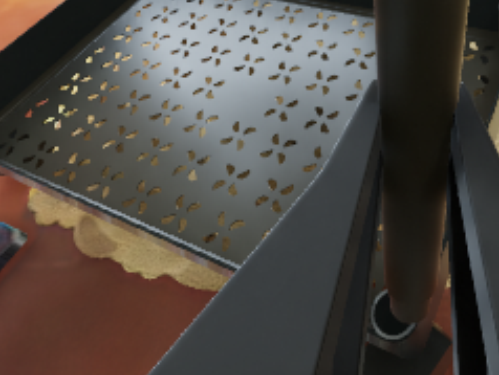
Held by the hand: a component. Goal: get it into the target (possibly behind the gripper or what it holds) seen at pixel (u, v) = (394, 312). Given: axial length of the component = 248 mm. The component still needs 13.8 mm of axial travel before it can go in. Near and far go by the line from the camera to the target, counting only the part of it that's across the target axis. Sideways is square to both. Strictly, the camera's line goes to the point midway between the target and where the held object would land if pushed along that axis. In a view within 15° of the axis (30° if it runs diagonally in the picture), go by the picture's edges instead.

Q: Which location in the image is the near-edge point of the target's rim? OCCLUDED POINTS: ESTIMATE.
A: [403, 331]
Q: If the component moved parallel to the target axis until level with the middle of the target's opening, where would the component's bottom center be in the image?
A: [415, 314]
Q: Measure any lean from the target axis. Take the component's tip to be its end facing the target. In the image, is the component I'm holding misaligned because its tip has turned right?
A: No
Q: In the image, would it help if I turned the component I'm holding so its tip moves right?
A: Yes
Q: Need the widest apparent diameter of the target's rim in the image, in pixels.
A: 43 px
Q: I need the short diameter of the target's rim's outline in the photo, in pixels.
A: 38 px
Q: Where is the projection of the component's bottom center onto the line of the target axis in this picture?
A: [387, 301]
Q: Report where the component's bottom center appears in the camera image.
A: [410, 303]
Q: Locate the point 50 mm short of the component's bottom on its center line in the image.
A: [413, 218]
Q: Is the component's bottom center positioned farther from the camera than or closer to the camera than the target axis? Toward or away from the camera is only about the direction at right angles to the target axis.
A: closer
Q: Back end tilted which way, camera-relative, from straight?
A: Away from the camera.
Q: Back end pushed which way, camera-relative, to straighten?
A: Toward the camera.
